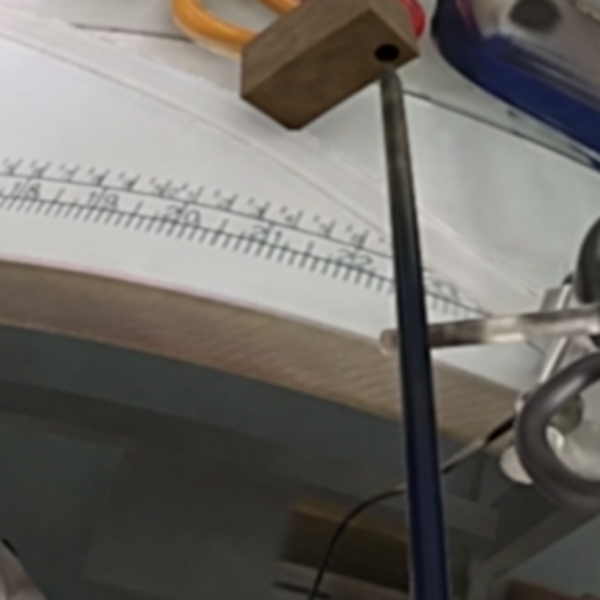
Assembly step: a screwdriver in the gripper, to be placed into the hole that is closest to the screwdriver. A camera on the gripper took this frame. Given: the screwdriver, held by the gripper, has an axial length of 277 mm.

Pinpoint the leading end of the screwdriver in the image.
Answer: (389, 66)
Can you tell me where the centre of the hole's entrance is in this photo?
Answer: (387, 53)
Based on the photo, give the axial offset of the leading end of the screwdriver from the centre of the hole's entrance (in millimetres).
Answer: 2.8 mm
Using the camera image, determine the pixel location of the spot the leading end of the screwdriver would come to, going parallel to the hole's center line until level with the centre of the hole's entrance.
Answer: (388, 62)
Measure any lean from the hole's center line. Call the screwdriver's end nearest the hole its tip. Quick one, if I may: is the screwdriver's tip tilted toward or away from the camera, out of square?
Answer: Away
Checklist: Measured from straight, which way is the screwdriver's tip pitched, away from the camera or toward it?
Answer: The tip is pitched 6° away from the camera.
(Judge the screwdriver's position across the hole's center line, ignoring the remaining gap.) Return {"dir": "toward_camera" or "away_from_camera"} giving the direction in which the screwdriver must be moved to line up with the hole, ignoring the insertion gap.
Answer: {"dir": "toward_camera"}
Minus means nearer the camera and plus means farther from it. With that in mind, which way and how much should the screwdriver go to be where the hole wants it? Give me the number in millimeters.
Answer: -3.5 mm
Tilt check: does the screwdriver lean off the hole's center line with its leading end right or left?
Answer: Right
